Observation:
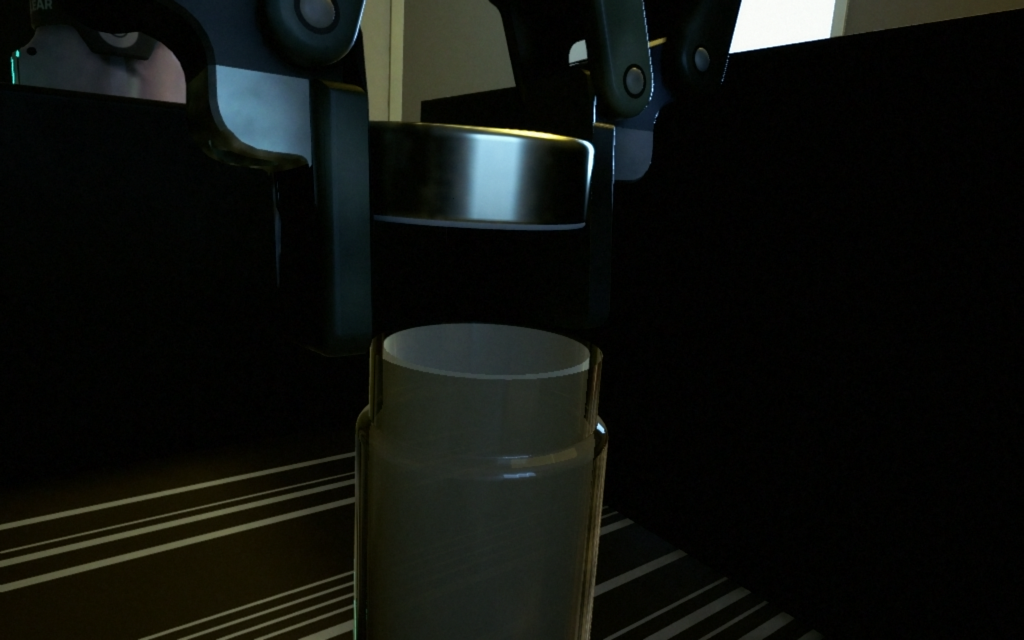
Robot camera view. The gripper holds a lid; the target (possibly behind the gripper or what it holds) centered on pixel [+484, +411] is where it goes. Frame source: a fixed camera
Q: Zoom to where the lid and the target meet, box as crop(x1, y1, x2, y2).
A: crop(260, 40, 740, 520)
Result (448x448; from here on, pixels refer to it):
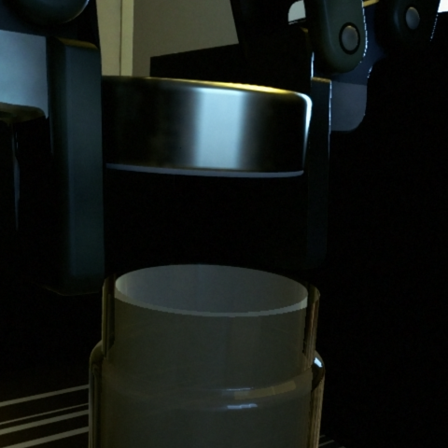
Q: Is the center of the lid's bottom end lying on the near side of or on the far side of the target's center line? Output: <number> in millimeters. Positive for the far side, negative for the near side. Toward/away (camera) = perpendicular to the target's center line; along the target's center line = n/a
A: 4.7
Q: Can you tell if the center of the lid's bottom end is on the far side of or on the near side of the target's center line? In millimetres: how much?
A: 4.7 mm to the far side
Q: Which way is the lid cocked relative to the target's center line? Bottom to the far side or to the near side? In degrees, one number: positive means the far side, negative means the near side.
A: 1
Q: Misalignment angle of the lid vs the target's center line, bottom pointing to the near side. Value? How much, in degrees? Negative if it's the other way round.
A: -1
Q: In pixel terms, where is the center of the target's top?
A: (209, 346)
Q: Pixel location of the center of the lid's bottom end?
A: (184, 165)
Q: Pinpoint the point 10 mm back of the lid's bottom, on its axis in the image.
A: (186, 109)
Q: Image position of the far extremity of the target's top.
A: (208, 313)
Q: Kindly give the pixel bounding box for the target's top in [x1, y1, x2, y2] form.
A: [93, 314, 322, 394]
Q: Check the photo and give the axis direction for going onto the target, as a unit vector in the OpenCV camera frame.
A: [-0.06, 0.98, 0.20]
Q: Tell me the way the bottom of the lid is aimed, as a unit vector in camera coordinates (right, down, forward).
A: [-0.07, 0.97, 0.22]
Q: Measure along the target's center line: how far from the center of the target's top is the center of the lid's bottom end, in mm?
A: 33.4 mm
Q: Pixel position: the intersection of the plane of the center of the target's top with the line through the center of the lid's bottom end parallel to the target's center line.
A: (177, 337)
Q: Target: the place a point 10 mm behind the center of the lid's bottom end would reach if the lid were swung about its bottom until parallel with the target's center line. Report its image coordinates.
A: (186, 109)
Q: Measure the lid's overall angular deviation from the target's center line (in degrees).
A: 1
